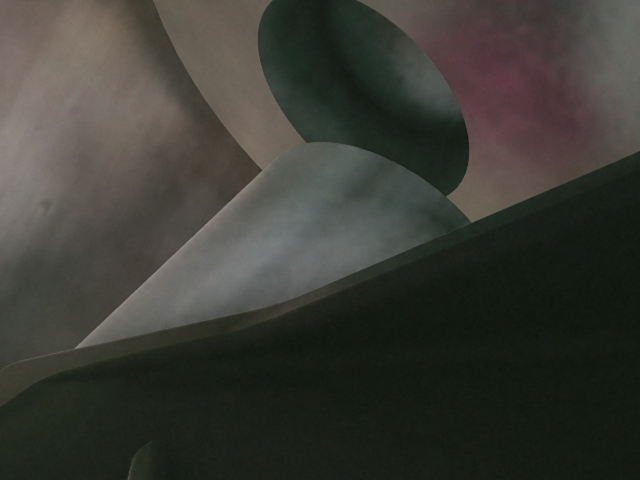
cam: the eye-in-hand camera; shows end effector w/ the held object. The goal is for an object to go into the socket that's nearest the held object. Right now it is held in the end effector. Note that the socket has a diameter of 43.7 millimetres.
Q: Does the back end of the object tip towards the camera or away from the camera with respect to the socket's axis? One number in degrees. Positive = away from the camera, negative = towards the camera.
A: -10
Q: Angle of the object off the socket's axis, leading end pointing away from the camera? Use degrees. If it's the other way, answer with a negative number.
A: 10
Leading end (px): (377, 254)
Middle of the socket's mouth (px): (355, 109)
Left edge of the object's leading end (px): (273, 163)
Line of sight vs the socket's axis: 57°
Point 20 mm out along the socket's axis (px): (280, 188)
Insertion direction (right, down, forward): [0.61, -0.71, 0.35]
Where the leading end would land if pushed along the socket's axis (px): (441, 174)
